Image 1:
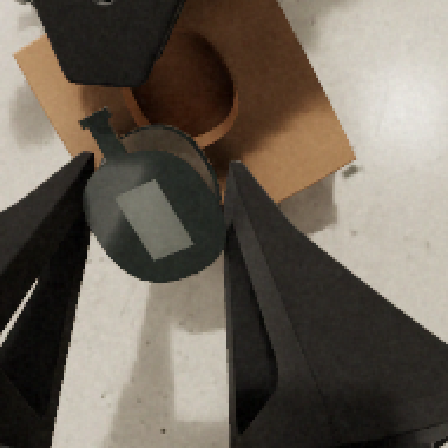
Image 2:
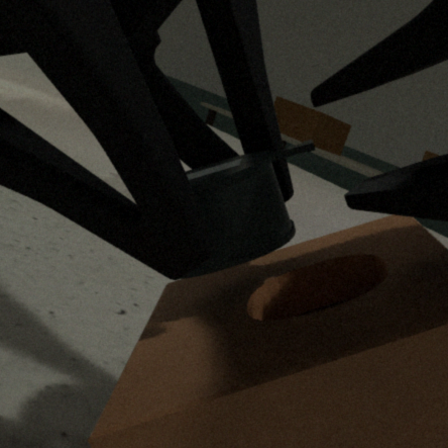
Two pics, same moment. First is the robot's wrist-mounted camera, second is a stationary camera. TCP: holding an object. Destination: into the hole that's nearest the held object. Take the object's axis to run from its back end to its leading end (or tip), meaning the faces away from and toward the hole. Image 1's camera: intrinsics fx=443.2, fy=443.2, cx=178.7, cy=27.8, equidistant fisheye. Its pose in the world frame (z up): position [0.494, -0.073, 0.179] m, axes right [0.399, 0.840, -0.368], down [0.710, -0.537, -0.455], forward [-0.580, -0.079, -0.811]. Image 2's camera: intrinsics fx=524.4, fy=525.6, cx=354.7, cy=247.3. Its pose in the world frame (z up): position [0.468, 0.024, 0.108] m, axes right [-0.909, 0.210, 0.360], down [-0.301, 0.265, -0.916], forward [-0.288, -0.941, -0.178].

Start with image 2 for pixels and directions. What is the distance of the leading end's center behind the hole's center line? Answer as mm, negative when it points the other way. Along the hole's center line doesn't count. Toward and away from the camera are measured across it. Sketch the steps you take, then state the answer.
Leading end at (232, 249), hole at (317, 284)
Gap along the axis ≈ 9.9 mm
Pushed straight in, it lands at (245, 284)
Its miss has a component of 23.4 px away from the viewer
Scale that way ≈ 1.41 px/mm
Offset = 23.4 / 1.41 = 16.6 mm
Answer: 16.6

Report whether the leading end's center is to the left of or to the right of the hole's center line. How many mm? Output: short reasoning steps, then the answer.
Leading end at (232, 249), hole at (317, 284)
Gap along the axis ≈ 9.9 mm
Pushed straight in, it lands at (245, 284)
Its miss has a component of 67.5 px to the left
Scale that way ≈ 4.1 px/mm
Offset = 67.5 / 4.1 = 16.5 mm
Answer: Left, 16.5 mm

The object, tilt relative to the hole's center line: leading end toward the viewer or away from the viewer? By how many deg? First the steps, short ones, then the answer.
If it were straight, the object would be seen about 75° from end-on
It's seen about 74° from end-on
Its back end leans 75 - 74 = 1° toward the viewer, so its leading end points away from the viewer
Answer: Away, 1°
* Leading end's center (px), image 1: (160, 185)
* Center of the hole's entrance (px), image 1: (179, 92)
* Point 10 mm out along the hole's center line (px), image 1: (177, 100)
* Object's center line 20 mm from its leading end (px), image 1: (154, 221)
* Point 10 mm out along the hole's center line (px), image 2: (304, 245)
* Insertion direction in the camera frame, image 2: [0.26, 0.91, 0.33]
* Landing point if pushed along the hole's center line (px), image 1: (163, 171)
